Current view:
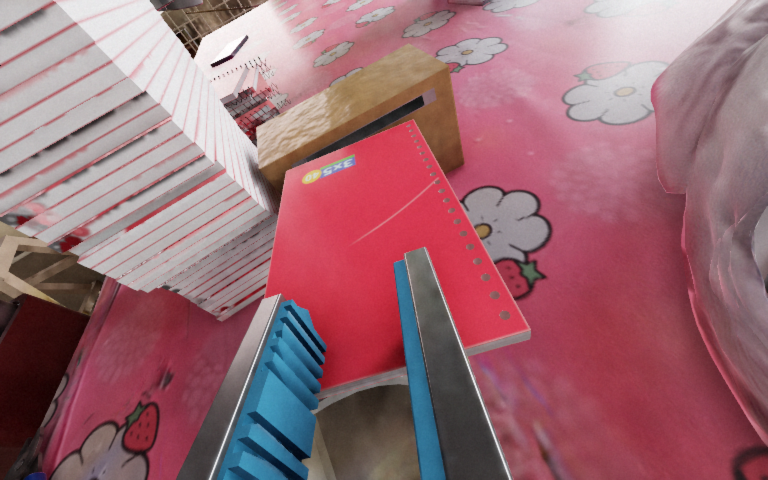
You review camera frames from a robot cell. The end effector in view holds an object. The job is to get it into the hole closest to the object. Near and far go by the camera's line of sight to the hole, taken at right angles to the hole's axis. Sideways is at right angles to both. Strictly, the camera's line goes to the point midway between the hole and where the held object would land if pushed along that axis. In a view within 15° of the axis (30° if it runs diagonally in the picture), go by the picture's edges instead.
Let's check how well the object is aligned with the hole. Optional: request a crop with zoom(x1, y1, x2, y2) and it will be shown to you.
zoom(120, 80, 520, 480)
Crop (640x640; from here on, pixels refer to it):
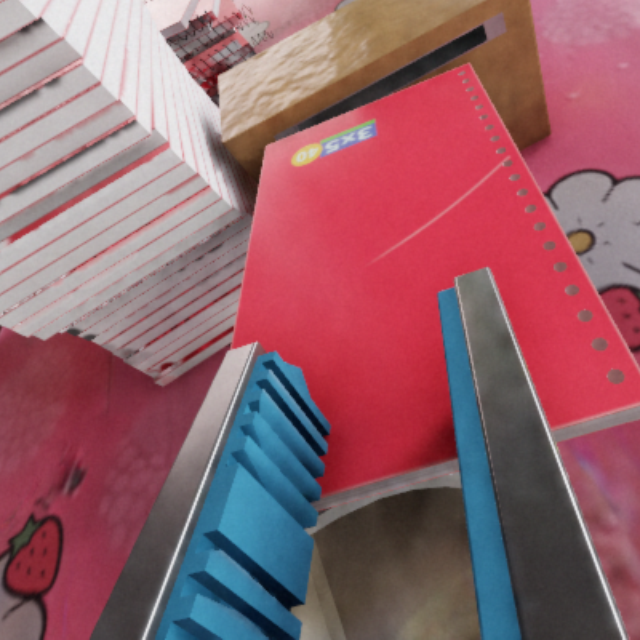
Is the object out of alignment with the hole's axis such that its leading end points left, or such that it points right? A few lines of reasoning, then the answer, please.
Leading end at (367, 112)
50 mm back along its center line: (378, 194)
If it were straight, that would be at (409, 190)
The difference has a component of 27.4 px left
At about 3.43 px/mm, that's 27.4 / 3.43 = 8.0 mm
Its back end leans asin(8.0 / 50) = 9° that way, so its leading end points right
So: right
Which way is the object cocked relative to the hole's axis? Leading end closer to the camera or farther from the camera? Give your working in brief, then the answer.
Leading end at (367, 112)
50 mm back along its center line: (378, 194)
If it were straight, that would be at (409, 190)
The difference has a component of 11.0 px closer to the camera
At about 2.7 px/mm, that's 11.0 / 2.7 = 4.1 mm
Its back end leans asin(4.1 / 50) = 5° that way, so its leading end points farther from the camera
So: farther
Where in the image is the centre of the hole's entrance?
(390, 83)
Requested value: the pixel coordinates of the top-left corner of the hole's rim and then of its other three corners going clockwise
(293, 127), (483, 24), (487, 40), (302, 140)
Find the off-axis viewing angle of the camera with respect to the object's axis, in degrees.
27°
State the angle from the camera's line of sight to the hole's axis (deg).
28°
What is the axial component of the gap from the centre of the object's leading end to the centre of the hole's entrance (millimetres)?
10.6 mm
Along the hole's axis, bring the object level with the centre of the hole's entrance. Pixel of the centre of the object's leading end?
(360, 99)
